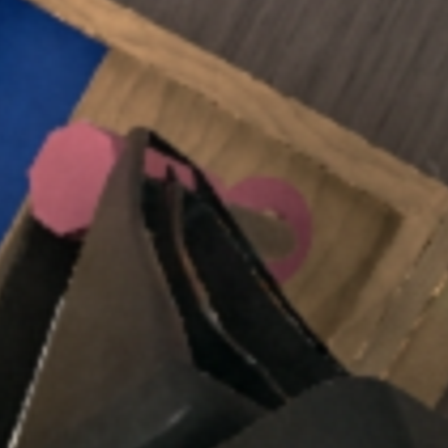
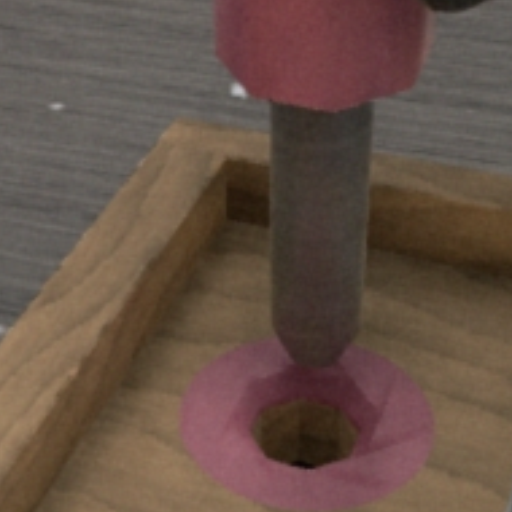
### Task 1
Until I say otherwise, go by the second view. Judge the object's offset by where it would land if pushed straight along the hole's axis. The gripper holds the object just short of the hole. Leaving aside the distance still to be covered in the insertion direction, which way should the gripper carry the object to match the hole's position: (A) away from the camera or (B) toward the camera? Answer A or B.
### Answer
B
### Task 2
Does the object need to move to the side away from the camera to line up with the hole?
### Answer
No
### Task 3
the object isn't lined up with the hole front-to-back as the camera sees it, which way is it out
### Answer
back, away from the camera
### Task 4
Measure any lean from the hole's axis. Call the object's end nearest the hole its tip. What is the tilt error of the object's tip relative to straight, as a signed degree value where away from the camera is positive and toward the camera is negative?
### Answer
+5°
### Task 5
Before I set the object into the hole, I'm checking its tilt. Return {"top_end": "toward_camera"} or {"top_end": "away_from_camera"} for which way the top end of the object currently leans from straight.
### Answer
{"top_end": "toward_camera"}
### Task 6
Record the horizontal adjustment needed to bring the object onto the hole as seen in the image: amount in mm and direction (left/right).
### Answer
1 mm left
